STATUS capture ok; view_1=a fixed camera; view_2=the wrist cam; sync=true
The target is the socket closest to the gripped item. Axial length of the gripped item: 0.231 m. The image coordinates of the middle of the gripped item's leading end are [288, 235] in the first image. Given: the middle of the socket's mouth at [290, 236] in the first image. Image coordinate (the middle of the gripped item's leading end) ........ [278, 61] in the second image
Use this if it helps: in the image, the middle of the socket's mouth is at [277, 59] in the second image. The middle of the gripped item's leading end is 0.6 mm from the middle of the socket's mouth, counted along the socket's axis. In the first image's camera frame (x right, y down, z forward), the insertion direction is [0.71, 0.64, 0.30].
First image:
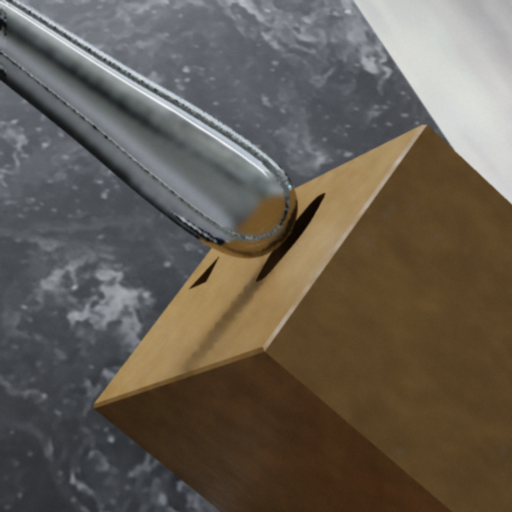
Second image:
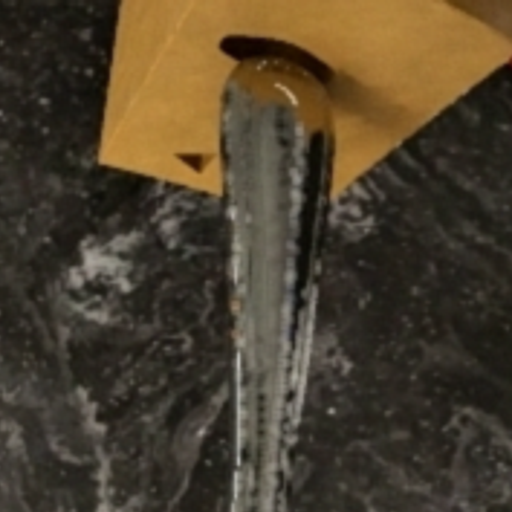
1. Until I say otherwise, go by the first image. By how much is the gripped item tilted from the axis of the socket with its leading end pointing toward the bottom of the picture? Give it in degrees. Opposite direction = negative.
-6

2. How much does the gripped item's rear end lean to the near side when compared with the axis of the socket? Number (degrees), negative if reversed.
-4

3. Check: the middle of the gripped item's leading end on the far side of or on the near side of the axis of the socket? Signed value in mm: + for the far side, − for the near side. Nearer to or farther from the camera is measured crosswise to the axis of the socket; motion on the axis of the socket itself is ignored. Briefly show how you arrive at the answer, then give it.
The first image: leading end at [288, 235], socket at [290, 236]
The second image: leading end at [278, 61], socket at [277, 59]
Let g be the gap along the axis, d the offset away from the first image's camera, and s the offset downward in the first image
s ≈ 0.0 mm
In the first image it looks 0.6 mm out along the axis: 0.98 g + 0.21 d = 0.6
In the second image it looks 0.2 mm across the axis (right is positive): -0.75 d + 0.66 s = 0.2
Solving: g = 0.7 mm, d = -0.3 mm
Answer: -0.3

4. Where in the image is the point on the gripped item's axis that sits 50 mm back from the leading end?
[66, 78]

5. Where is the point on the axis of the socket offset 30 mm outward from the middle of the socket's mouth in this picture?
[171, 131]

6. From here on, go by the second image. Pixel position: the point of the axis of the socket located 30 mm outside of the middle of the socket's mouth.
[273, 175]

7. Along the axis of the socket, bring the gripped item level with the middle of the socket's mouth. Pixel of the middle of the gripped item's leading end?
[278, 59]

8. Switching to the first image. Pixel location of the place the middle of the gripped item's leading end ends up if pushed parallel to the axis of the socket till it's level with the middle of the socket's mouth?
[291, 237]
